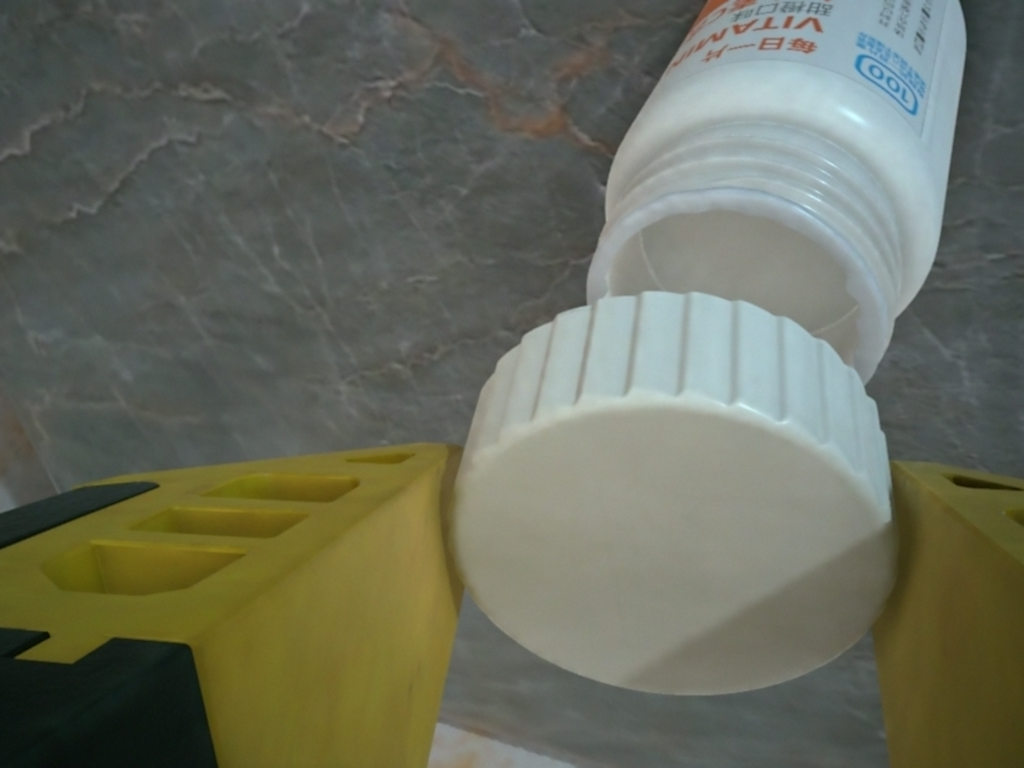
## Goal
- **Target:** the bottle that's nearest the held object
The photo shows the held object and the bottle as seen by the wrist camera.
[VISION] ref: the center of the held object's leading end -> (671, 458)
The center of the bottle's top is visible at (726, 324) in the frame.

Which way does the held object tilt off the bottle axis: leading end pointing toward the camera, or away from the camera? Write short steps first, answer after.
Leading end at (671, 458)
10 mm back along its center line: (666, 529)
If it were straight, that would be at (646, 530)
The difference has a component of 5.7 px toward the camera
At about 6.5 px/mm, that's 5.7 / 6.5 = 0.9 mm
Its tail end leans asin(0.9 / 10) = 5° that way, so its leading end points away from the camera
Answer: away

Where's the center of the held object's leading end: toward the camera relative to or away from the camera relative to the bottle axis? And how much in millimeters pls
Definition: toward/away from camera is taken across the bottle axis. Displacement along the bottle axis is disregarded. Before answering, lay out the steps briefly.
Leading end at (671, 458), bottle at (726, 324)
Gap along the axis ≈ 23.6 mm
Pushed straight on, it lands at (720, 321)
Its miss has a component of 1.3 px toward the camera
Scale that way ≈ 6.54 px/mm
Offset = 1.3 / 6.54 = 0.2 mm
Answer: toward, 0.2 mm

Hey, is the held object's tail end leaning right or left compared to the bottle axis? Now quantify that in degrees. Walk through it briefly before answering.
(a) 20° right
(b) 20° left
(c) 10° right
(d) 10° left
Leading end at (671, 458)
10 mm back along its center line: (666, 529)
If it were straight, that would be at (646, 530)
The difference has a component of 18.7 px right
At about 10.54 px/mm, that's 18.7 / 10.54 = 1.8 mm
Its tail end leans asin(1.8 / 10) = 10° that way, so its leading end points left
Answer: c
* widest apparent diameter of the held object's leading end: 410 px
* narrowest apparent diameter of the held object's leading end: 298 px
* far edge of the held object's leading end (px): (630, 584)
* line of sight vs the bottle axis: 39°
